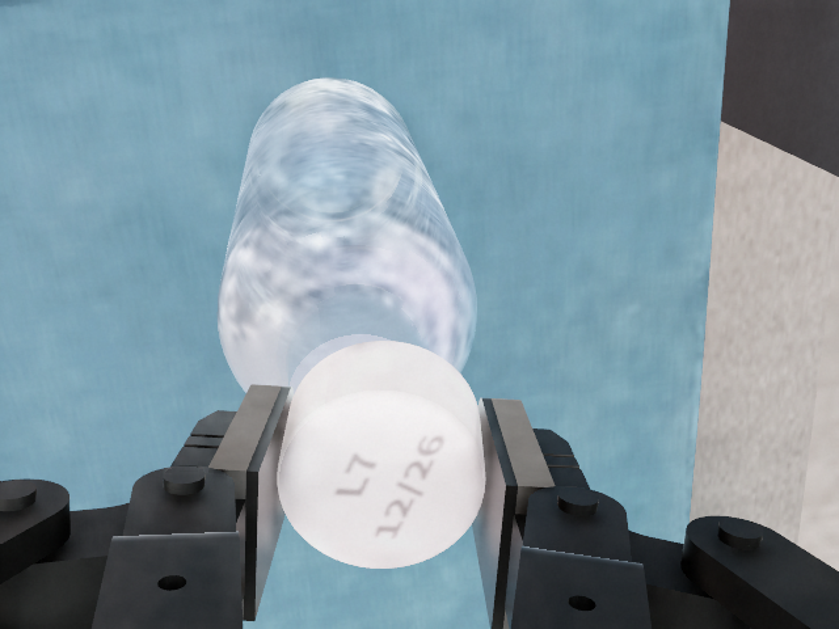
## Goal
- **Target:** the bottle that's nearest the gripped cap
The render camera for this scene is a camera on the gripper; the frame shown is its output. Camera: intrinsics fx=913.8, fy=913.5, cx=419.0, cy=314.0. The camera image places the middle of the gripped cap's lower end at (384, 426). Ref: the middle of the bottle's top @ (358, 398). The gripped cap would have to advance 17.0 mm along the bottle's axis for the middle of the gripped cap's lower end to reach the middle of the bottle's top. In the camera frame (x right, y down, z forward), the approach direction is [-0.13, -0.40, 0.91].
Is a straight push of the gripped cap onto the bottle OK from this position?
Not yet. Swing the gripped cap's tail end 6° right, pivoting on its leading end. Shift the gripped cap 4 mm left and 3 mm farther from the camera. Then slide it straight on.
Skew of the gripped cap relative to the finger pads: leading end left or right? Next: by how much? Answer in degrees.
0°
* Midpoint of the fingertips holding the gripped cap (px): (382, 460)
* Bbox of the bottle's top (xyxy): [288, 335, 427, 457]
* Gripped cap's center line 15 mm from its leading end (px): (382, 476)
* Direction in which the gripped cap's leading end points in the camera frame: [-0.02, -0.39, 0.92]
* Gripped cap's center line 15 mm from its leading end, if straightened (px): (393, 476)
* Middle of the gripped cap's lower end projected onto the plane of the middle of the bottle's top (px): (375, 380)
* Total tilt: 6°
